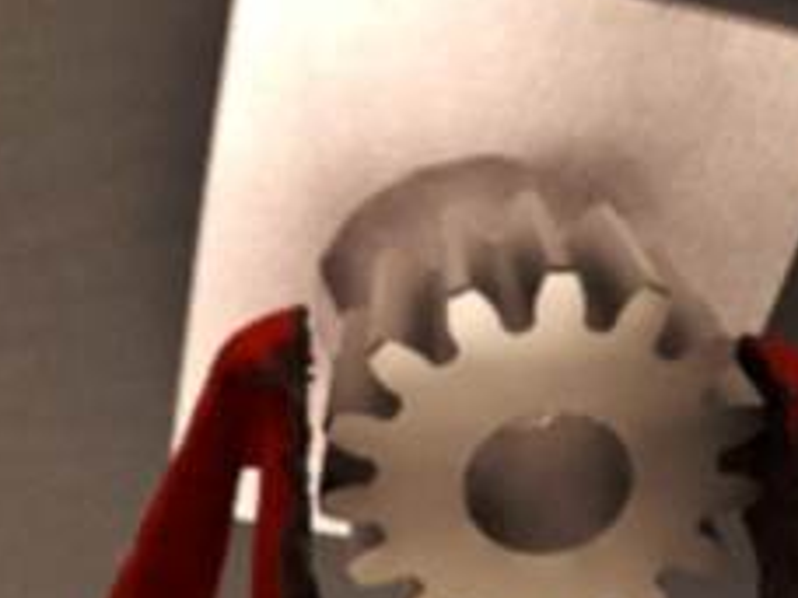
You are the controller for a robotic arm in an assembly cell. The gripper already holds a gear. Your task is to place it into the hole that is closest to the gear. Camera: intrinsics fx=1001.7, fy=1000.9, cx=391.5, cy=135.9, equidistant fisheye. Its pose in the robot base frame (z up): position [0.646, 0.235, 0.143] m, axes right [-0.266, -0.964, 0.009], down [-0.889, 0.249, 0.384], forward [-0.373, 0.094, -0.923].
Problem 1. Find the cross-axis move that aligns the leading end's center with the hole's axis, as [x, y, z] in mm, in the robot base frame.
[-4.2, 3.8, 0.0]

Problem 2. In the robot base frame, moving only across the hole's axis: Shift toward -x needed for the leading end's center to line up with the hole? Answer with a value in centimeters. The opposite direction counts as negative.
0.42

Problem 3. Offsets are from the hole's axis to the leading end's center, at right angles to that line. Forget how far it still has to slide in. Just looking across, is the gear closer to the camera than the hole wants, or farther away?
closer

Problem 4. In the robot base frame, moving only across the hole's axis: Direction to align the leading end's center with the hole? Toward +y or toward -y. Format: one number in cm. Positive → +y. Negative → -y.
0.38

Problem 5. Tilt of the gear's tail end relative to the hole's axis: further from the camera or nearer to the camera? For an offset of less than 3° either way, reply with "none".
Nearer

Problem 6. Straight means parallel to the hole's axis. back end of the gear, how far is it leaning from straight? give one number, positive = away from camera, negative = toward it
-11.0°
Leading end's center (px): [520, 369]
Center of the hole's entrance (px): [481, 308]
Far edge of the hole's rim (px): [504, 434]
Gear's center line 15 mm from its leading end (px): [536, 431]
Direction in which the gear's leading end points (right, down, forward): [0.02, -0.20, 0.98]
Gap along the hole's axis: 2.13 cm
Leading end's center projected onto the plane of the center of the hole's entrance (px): [501, 275]
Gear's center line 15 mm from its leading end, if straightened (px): [537, 454]
